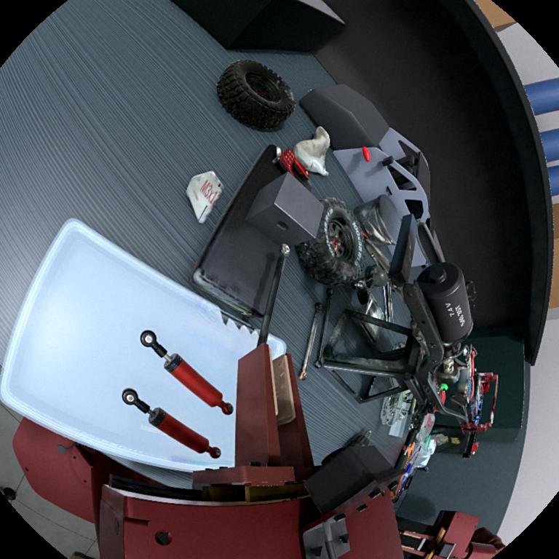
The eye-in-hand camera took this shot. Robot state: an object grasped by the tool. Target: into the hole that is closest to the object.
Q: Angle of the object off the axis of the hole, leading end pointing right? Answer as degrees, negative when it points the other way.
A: -4
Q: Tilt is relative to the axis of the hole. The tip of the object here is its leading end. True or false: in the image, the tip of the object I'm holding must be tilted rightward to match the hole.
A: True
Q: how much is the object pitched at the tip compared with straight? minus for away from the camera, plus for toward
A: -7°
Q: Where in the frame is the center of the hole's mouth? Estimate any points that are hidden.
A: (282, 225)
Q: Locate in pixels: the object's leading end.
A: (284, 245)
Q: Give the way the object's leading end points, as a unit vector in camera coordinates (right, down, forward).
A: [0.19, -0.85, 0.49]
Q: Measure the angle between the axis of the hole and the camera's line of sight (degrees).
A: 55 degrees
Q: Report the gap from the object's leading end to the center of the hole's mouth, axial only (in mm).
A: 15.8 mm
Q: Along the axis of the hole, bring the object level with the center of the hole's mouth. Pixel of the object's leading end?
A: (290, 229)
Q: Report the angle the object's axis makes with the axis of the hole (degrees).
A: 8 degrees
